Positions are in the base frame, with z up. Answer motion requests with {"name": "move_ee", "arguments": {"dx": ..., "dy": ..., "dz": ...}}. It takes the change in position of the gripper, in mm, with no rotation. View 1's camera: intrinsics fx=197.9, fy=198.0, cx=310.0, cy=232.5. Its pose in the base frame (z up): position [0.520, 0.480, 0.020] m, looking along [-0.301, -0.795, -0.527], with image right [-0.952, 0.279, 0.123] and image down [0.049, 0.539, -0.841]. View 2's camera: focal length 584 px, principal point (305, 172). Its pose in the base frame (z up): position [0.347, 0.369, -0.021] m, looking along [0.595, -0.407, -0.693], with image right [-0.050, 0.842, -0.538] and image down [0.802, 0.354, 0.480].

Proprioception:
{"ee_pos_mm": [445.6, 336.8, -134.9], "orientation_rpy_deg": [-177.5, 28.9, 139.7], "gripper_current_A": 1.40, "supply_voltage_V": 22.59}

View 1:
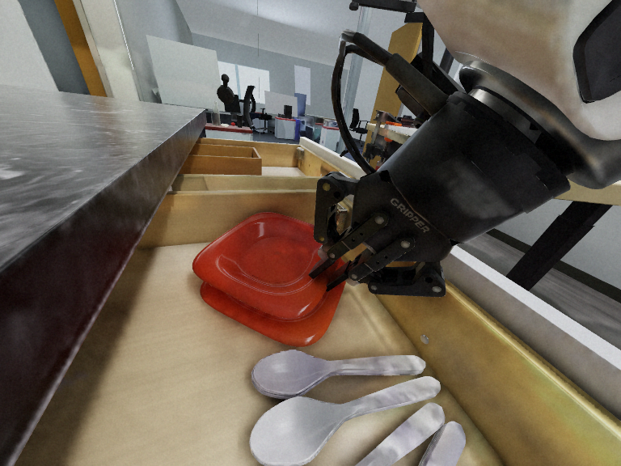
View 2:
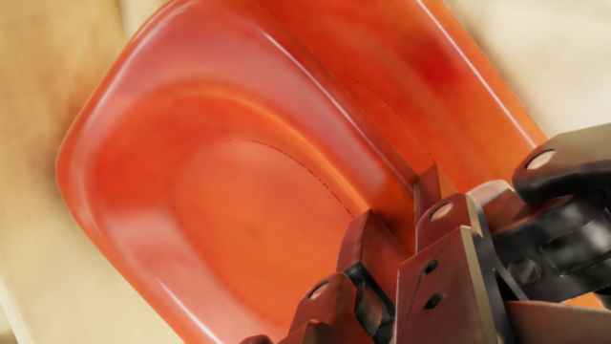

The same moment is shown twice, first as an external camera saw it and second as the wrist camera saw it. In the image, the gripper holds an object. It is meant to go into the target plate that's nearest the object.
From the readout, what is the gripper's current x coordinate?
445.6

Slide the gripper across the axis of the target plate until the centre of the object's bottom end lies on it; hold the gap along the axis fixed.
{"name": "move_ee", "arguments": {"dx": -7.8, "dy": 6.8, "dz": 0.0}}

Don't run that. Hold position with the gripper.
{"name": "move_ee", "arguments": {"dx": 0.0, "dy": 0.0, "dz": 0.0}}
